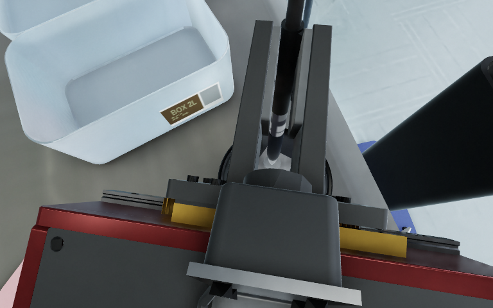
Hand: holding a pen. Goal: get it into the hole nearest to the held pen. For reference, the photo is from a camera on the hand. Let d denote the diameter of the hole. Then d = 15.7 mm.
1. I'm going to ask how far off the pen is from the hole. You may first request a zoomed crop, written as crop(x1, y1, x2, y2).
crop(240, 110, 340, 210)
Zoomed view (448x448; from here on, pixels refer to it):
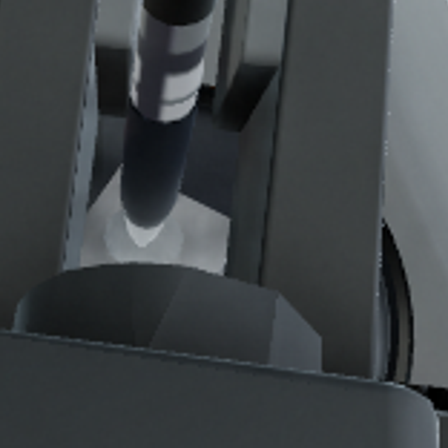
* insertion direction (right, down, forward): [0.01, 0.57, 0.82]
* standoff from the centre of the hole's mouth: 7.7 mm

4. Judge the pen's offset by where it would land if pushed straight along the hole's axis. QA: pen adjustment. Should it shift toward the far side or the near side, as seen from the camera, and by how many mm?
Far side, 6.0 mm

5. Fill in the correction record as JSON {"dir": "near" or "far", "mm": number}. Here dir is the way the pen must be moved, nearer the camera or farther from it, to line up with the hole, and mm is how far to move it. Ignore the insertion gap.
{"dir": "far", "mm": 6.0}
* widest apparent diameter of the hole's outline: 79 px
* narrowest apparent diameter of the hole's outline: 65 px
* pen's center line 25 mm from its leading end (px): [150, 179]
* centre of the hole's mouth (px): [143, 236]
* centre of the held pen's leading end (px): [141, 240]

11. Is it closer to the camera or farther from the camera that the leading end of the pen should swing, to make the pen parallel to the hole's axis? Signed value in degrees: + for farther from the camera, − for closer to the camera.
-7

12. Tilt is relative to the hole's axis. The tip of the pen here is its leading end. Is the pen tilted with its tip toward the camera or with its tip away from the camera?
It's tilted 7° with its tip away from the camera.
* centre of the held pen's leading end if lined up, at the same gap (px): [146, 215]
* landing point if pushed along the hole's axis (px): [138, 261]
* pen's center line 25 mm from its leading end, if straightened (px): [152, 164]
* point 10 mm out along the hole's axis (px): [147, 209]
